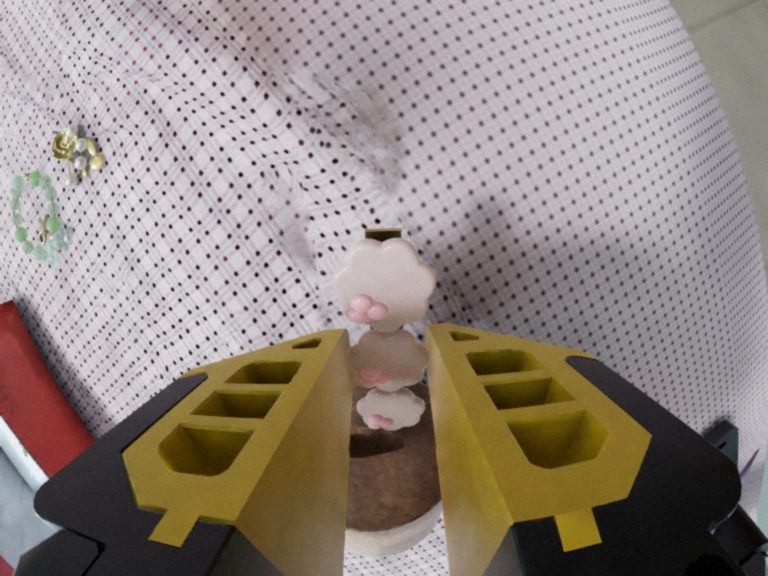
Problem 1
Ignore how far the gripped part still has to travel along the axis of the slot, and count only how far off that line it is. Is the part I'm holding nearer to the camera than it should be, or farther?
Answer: It's farther than it should be.

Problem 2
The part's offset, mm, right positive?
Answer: 8 mm
